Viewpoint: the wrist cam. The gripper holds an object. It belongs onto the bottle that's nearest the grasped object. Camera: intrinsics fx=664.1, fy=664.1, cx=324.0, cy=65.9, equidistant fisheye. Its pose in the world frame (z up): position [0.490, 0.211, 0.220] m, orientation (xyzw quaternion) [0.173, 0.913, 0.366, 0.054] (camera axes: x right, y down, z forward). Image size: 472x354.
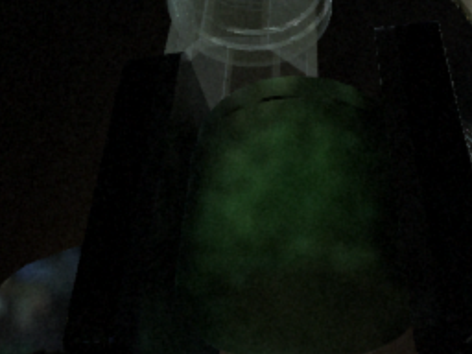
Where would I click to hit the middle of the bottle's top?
[240, 95]
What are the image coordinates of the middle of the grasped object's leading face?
[298, 153]
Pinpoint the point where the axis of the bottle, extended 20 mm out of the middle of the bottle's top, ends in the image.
[230, 232]
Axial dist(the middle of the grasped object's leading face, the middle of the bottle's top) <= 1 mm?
No
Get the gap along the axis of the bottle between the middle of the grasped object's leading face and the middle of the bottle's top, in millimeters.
6.2 mm
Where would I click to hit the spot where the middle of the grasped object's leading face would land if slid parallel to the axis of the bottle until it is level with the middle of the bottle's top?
[298, 115]
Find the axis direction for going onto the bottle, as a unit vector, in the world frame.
[0.00, 0.00, -1.00]
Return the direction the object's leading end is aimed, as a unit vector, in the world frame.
[0.02, 0.07, -1.00]
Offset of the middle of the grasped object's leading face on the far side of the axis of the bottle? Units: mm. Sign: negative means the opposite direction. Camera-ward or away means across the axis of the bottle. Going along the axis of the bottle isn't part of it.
+3.2
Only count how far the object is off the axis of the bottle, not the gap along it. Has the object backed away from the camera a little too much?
Yes
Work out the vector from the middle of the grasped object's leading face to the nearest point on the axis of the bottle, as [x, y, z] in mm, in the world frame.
[5.3, -6.1, 0.0]
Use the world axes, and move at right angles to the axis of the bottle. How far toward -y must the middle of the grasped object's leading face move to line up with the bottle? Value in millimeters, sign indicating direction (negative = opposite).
+6.1
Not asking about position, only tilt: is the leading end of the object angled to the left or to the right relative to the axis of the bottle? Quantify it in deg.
Right, 1°
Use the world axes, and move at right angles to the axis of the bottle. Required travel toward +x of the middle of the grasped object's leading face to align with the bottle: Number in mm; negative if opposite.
+5.3
